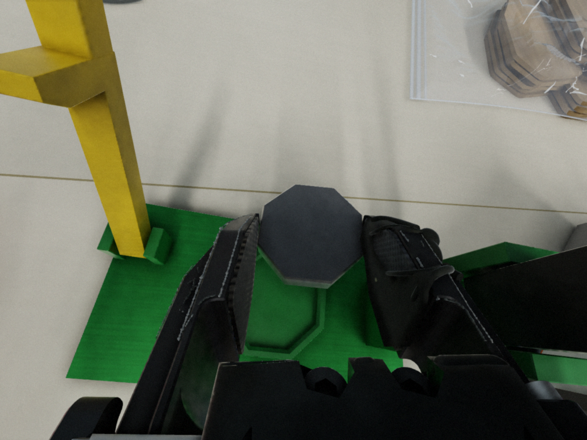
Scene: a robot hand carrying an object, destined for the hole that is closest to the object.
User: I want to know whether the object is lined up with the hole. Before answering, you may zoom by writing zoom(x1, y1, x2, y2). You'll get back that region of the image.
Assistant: zoom(90, 100, 420, 430)
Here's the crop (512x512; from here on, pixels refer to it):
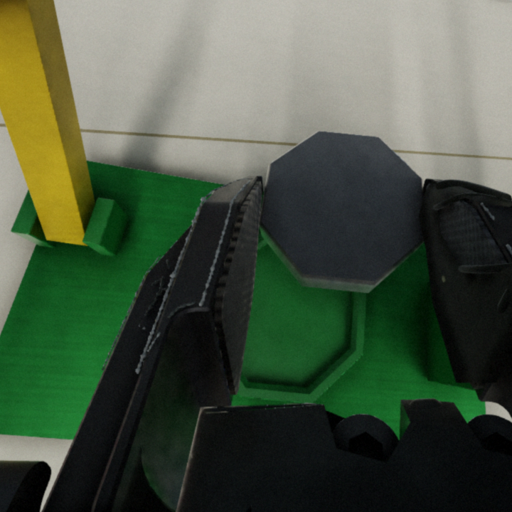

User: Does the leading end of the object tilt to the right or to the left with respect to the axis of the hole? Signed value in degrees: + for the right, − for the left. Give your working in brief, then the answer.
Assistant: Leading end at (340, 215)
10 mm back along its center line: (343, 202)
If it were straight, that would be at (349, 205)
The difference has a component of 5.7 px to the left
At about 3.51 px/mm, that's 5.7 / 3.51 = 1.6 mm
Its back end leans asin(1.6 / 10) = 9° that way, so its leading end points to the right
Answer: 9

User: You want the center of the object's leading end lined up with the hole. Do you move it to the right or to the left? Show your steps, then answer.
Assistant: Leading end at (340, 215), hole at (288, 310)
Gap along the axis ≈ 28.2 mm
Pushed straight in, it lands at (319, 238)
Its miss has a component of 31.1 px to the right
Scale that way ≈ 2.81 px/mm
Offset = 31.1 / 2.81 = 11.1 mm
Answer: left

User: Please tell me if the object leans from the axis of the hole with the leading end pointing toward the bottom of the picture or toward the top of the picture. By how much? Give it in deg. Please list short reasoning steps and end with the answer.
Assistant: Leading end at (340, 215)
10 mm back along its center line: (343, 202)
If it were straight, that would be at (349, 205)
The difference has a component of 2.6 px toward the top of the picture
At about 3.44 px/mm, that's 2.6 / 3.44 = 0.8 mm
Its back end leans asin(0.8 / 10) = 5° that way, so its leading end points toward the bottom of the picture
Answer: down, 5°

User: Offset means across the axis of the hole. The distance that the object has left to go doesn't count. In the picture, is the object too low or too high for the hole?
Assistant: It's too high in the picture.

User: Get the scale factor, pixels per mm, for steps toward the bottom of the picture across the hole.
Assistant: 3.1

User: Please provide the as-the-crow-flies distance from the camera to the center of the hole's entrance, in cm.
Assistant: 13.7 cm

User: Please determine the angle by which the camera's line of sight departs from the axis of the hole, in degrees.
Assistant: 9°

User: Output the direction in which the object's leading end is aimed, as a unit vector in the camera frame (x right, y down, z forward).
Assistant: [-0.04, 0.44, 0.90]

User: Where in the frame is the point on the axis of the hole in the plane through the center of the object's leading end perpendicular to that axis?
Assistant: (302, 303)
